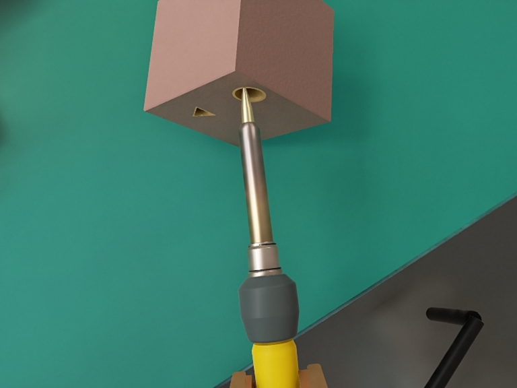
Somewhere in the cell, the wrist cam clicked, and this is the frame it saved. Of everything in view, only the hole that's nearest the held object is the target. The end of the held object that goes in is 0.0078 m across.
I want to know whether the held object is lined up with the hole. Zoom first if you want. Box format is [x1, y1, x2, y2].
[180, 50, 300, 170]
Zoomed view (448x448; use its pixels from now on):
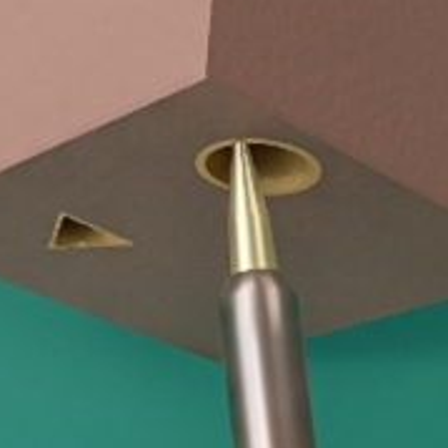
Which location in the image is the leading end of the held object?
(239, 139)
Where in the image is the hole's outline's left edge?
(204, 163)
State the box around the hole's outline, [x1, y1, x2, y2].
[204, 143, 311, 191]
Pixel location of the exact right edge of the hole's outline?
(312, 172)
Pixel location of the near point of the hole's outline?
(260, 143)
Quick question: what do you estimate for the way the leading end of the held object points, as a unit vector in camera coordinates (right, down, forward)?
[-0.11, -0.98, 0.15]
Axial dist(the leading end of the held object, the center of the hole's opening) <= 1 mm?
Yes
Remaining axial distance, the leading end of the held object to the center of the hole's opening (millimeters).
0.7 mm
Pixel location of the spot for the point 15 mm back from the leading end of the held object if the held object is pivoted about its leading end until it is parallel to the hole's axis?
(228, 286)
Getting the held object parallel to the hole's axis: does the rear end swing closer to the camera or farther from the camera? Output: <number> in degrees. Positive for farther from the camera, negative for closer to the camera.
-3
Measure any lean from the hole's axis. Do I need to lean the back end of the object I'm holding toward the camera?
Yes.
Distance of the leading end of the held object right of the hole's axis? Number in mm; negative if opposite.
-2.1
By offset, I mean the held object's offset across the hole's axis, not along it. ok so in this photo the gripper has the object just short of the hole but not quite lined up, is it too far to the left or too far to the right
too far to the left
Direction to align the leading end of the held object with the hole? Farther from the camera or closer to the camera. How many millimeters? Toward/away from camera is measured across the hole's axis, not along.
7.2 mm farther
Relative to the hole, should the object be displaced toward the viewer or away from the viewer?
Away from the viewer
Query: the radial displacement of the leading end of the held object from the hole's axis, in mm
7.5
